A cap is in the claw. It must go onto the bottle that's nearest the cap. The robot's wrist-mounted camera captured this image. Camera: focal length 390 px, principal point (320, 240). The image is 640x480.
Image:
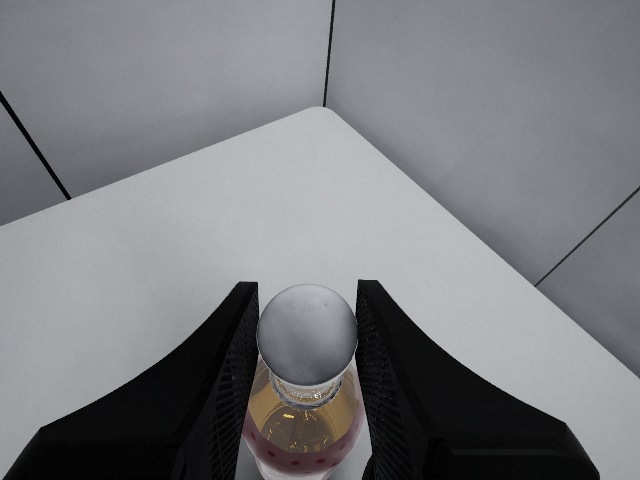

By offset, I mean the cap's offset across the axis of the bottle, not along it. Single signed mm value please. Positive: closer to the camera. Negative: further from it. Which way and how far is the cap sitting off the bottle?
3

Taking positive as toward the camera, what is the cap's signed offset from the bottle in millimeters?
+3 mm

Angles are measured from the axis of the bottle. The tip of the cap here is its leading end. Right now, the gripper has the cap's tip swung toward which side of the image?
Right

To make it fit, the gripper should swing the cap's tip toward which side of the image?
Left

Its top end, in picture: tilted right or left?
left

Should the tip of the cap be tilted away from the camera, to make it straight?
No

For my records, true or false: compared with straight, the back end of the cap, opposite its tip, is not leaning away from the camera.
True

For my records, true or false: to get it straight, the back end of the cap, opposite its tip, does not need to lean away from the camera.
False

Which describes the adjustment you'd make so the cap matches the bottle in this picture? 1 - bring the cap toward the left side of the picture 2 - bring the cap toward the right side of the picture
2
